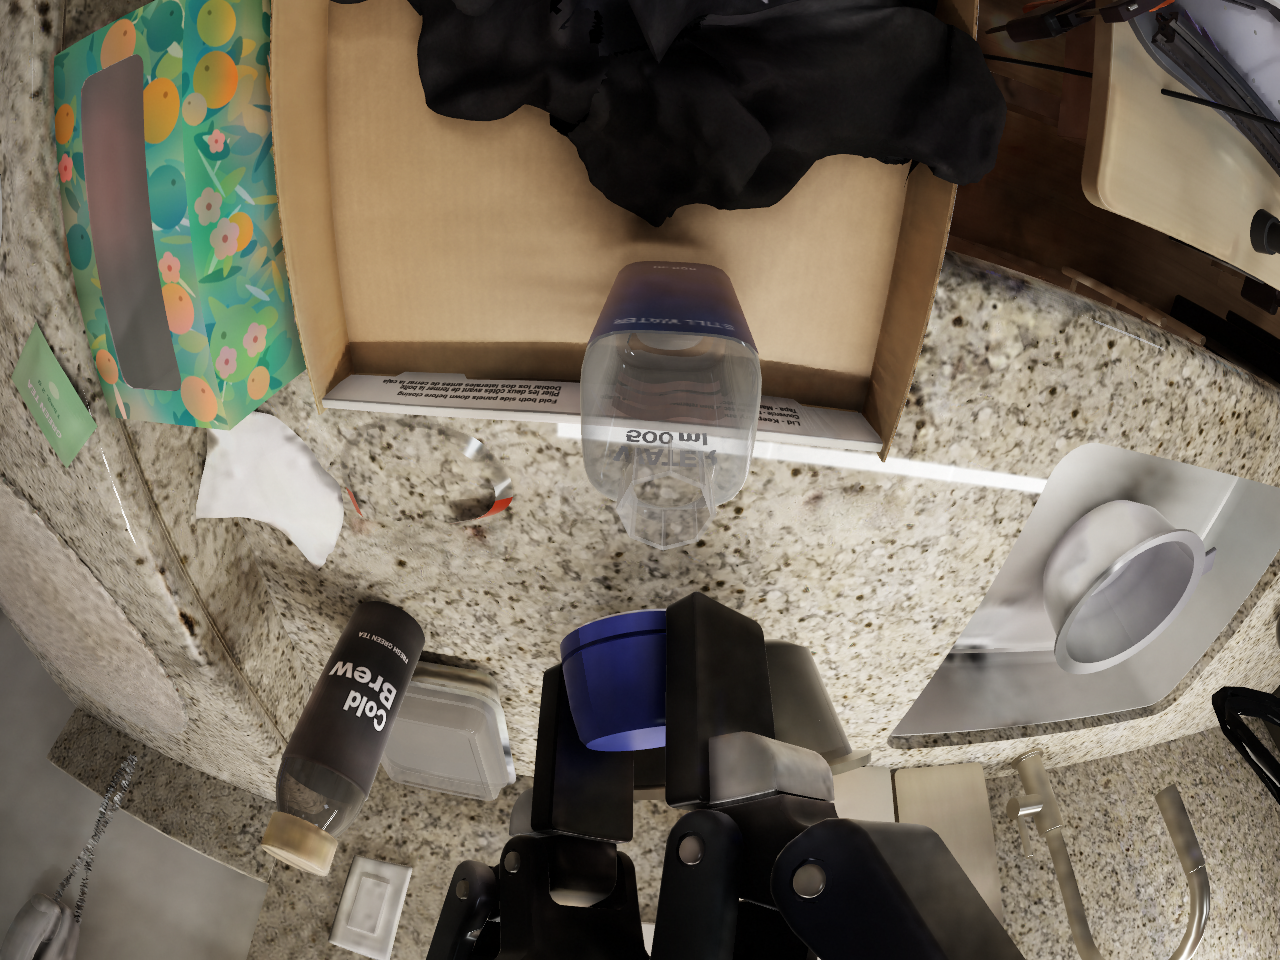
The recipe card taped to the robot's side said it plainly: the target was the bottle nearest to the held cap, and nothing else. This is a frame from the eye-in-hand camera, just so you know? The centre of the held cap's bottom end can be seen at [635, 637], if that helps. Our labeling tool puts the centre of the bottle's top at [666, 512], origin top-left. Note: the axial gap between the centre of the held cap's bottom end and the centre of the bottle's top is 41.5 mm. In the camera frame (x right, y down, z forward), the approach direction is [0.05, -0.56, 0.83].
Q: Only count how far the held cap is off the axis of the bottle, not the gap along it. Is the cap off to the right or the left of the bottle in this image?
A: The left
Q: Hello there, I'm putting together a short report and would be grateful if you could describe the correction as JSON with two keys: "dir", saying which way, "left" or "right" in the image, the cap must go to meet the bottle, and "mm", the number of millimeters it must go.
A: {"dir": "right", "mm": 5.6}
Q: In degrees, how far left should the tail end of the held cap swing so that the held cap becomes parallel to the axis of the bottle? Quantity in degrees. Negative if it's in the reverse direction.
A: 11
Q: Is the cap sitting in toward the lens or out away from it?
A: out
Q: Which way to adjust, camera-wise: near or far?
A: Near.
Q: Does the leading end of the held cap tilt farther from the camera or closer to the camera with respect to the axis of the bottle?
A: closer
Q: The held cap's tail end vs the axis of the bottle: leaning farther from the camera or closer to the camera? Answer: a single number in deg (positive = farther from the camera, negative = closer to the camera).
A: 20
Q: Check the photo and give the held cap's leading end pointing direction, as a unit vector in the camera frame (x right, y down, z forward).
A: [-0.13, -0.81, 0.58]
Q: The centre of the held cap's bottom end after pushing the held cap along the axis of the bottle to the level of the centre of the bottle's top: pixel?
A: [644, 514]
